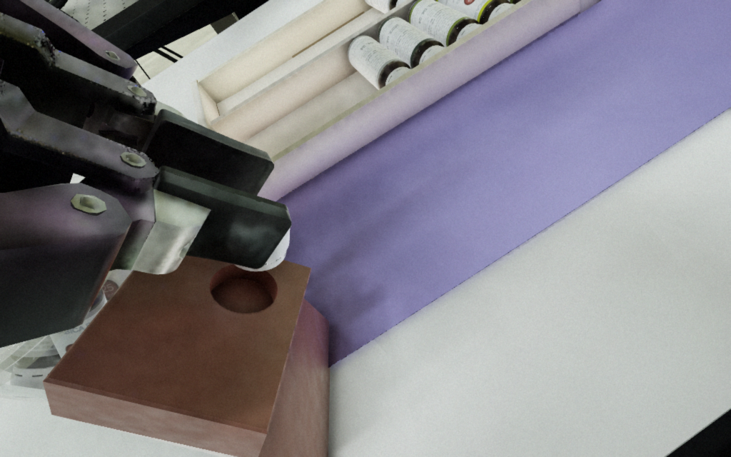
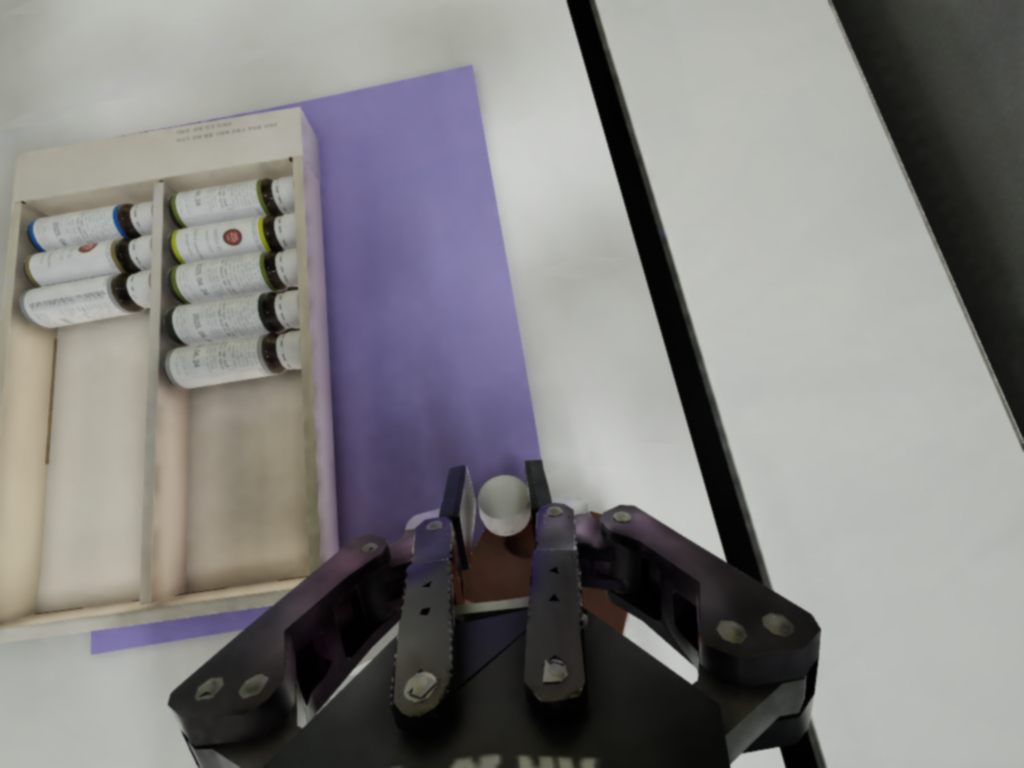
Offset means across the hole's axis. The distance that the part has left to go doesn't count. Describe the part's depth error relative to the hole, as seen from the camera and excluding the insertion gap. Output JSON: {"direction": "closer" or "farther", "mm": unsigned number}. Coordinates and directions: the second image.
{"direction": "farther", "mm": 4.4}

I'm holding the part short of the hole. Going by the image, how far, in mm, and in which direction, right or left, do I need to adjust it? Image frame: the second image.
8.2 mm, right

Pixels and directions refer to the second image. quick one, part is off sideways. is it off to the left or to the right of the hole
to the left

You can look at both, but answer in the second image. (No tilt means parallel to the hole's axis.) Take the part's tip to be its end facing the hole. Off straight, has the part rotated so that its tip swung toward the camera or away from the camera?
Away from the camera
